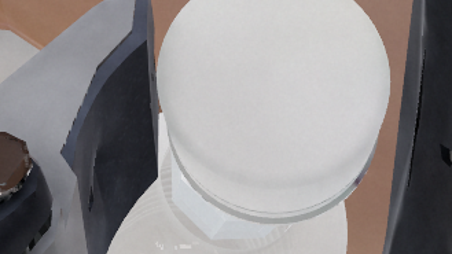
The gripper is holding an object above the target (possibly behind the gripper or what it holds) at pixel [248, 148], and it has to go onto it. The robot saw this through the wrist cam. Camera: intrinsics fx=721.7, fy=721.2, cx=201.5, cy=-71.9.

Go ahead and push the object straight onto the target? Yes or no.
No. Swing the object's top 11.7° right, pivoting on its leading end. Then guide it straight on.
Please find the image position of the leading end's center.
(271,114)
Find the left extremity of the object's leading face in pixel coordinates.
(167,117)
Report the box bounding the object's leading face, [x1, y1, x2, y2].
[167, 20, 377, 225]
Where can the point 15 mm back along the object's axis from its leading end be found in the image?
(270,79)
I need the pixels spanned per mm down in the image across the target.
5.7
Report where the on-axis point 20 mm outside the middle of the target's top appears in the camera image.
(270,112)
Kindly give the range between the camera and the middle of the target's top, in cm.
13.4 cm
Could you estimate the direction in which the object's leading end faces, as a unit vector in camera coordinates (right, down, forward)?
[0.09, 0.54, 0.84]
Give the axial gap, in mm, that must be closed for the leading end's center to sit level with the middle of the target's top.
19.2 mm
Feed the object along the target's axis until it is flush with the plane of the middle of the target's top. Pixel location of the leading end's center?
(249,148)
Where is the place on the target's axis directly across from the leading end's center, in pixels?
(269,114)
